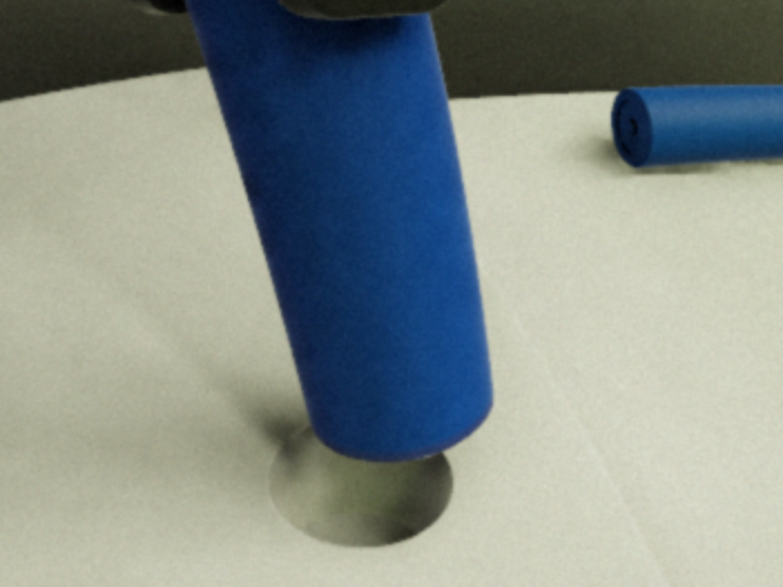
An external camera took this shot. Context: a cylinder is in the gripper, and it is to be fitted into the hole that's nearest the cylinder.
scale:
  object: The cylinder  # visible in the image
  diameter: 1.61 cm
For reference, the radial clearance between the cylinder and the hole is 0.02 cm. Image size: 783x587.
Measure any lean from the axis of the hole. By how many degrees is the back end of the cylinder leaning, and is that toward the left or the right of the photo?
10.8°, toward the left.

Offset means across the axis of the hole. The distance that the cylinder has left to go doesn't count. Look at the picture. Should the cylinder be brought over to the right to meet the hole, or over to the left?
left

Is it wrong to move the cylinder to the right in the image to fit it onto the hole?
Yes

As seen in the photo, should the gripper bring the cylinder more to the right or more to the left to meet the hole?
It should bring it more to the left.

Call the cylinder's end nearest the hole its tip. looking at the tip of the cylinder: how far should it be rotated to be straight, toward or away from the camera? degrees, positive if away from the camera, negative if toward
+4.5°

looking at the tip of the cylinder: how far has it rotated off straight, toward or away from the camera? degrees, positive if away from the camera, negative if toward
-4.5°

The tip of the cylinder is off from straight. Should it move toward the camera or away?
away

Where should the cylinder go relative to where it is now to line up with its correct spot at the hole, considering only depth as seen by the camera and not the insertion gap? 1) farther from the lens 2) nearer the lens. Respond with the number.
2
